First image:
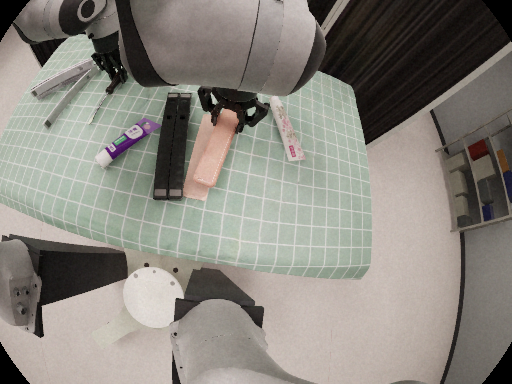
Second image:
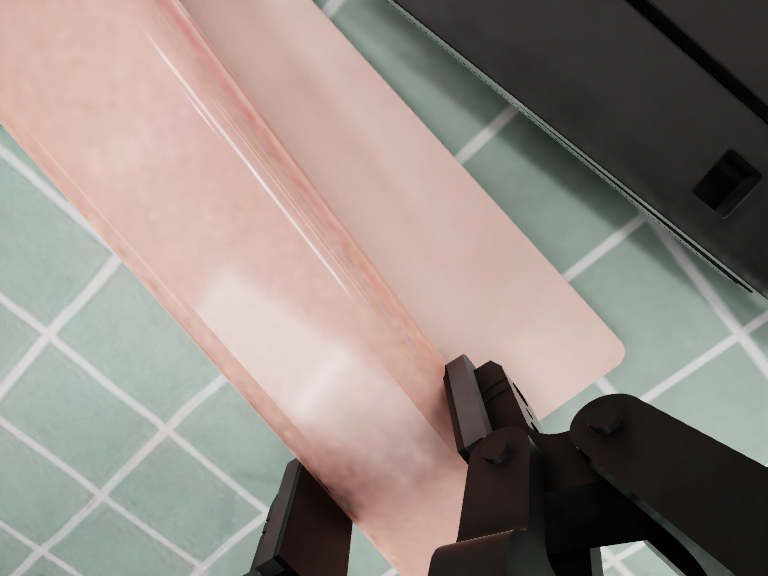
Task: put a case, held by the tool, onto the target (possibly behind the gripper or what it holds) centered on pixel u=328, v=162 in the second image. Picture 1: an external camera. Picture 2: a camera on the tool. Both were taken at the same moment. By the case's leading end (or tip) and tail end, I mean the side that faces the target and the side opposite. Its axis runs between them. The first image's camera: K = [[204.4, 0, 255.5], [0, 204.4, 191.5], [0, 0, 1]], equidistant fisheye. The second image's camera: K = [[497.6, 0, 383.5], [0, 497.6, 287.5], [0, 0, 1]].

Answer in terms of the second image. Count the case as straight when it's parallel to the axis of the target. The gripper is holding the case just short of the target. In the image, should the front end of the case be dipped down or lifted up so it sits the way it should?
up
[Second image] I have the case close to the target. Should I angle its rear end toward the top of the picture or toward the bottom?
Bottom
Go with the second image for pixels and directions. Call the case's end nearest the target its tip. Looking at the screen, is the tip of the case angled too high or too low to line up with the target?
Too low
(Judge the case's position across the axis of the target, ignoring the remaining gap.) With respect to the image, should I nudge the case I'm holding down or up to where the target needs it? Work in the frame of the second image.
up
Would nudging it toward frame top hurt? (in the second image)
No
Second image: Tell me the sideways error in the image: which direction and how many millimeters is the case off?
Left, 7.4 mm
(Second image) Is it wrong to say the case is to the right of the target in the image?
Yes
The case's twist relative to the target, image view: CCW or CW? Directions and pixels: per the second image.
CW
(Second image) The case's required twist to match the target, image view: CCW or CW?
CCW
